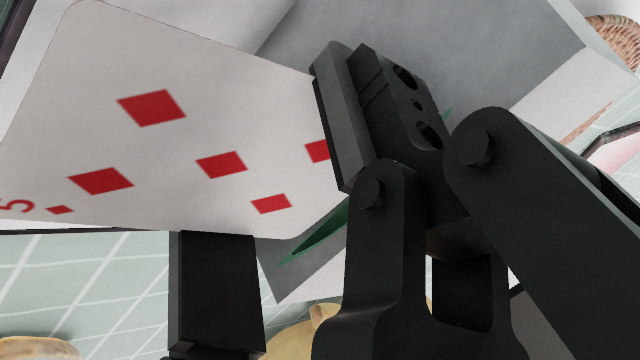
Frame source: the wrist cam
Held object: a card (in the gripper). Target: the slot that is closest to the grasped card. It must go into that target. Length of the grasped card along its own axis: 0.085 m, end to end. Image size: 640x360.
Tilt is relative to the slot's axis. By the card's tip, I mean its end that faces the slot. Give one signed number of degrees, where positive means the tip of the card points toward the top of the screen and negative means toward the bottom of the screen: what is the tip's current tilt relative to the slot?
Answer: -5

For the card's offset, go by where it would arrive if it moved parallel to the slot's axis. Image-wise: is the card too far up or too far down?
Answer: Too far up

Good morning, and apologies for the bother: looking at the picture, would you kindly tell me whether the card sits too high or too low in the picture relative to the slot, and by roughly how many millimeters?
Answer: Too high, by 4.4 mm

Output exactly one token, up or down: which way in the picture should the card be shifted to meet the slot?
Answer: down

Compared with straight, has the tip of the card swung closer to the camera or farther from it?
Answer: closer
